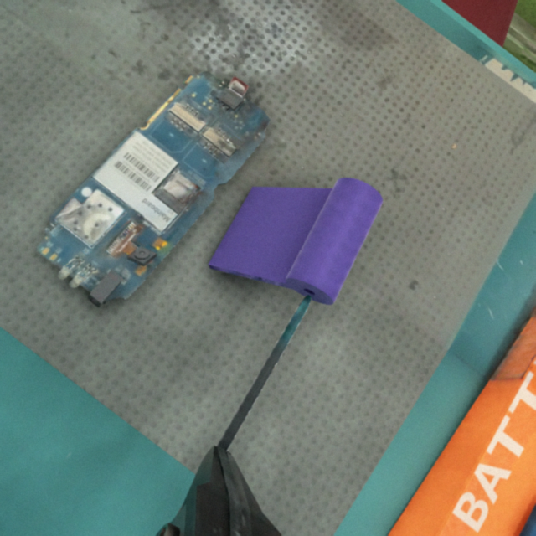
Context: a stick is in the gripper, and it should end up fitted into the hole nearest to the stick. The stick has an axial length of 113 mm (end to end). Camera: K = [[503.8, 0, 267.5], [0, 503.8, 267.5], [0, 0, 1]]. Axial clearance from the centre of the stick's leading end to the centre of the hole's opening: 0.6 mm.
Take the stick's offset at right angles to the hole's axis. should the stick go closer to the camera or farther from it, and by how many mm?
closer to the camera, 3.8 mm
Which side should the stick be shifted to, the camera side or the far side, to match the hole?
The camera side, 3.8 mm.
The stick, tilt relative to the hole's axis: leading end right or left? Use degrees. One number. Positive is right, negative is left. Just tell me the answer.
3
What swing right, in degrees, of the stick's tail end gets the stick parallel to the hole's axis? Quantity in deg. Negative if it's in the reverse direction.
3
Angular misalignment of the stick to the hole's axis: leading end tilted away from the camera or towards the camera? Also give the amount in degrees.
5° away
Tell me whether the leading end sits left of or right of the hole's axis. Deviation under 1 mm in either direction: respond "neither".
neither
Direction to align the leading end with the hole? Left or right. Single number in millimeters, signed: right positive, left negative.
-0.7
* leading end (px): (309, 296)
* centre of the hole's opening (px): (309, 291)
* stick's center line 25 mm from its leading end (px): (275, 354)
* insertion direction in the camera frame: [0.46, -0.85, 0.26]
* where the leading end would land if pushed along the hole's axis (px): (309, 294)
